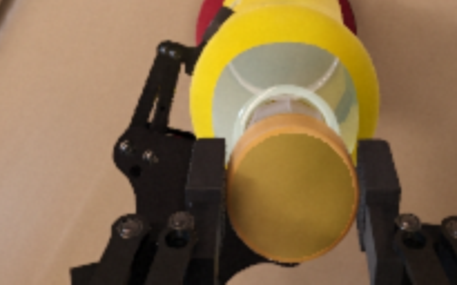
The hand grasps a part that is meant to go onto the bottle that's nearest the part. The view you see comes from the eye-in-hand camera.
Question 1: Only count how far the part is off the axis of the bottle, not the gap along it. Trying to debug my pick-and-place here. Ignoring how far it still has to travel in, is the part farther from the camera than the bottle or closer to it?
Closer
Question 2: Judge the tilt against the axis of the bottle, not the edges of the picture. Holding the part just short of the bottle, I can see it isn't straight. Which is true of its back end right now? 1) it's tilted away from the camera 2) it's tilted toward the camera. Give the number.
2
